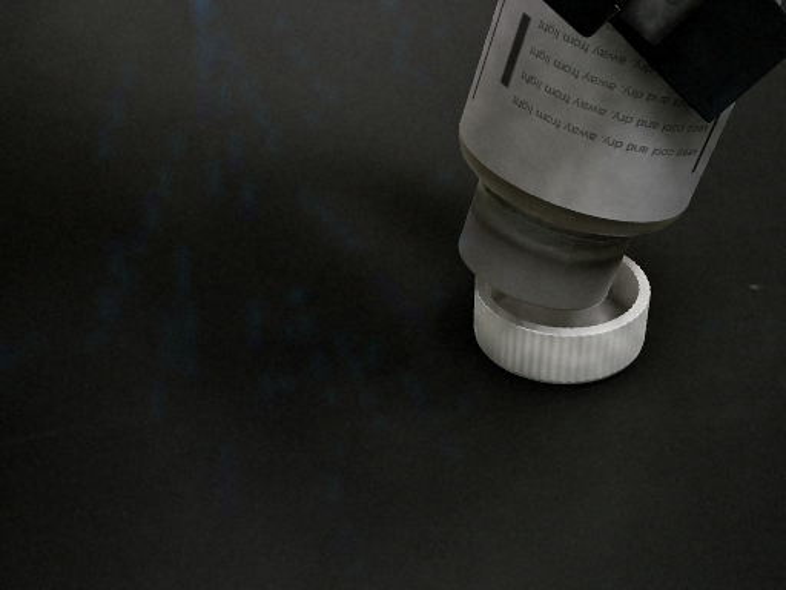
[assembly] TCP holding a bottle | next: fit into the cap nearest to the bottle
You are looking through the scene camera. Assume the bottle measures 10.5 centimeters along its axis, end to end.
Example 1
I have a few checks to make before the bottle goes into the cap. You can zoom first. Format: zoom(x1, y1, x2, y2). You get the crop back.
zoom(306, 0, 786, 480)
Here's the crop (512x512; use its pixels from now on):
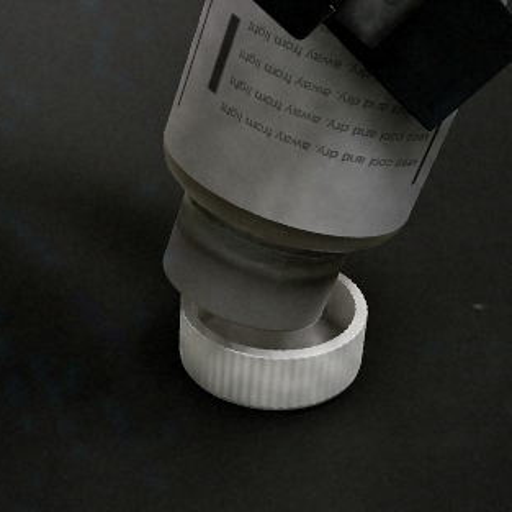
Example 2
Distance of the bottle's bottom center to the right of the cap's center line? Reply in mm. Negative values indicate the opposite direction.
-6.6
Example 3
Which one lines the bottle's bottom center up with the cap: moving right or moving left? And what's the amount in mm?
6.6 mm right
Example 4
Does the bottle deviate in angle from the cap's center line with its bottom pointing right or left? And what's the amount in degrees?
16° left
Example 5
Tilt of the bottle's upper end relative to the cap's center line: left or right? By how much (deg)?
16° right
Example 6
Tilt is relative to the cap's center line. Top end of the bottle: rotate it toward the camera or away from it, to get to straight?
Toward
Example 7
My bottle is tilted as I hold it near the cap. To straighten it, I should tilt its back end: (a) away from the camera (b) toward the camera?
b
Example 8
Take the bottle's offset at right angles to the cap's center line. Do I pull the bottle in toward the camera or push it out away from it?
Push it out away from the camera, 4.7 mm.
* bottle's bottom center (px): (243, 282)
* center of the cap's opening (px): (273, 301)
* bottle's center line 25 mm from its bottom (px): (283, 177)
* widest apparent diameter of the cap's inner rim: 165 px
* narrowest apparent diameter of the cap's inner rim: 91 px
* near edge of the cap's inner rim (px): (271, 350)
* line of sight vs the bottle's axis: 62°
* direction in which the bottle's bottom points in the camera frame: [-0.25, 0.81, 0.53]
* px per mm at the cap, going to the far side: 2.6
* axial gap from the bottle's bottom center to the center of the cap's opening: 7.6 mm
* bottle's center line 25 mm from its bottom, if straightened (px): (249, 175)
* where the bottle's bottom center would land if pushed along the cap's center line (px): (241, 312)
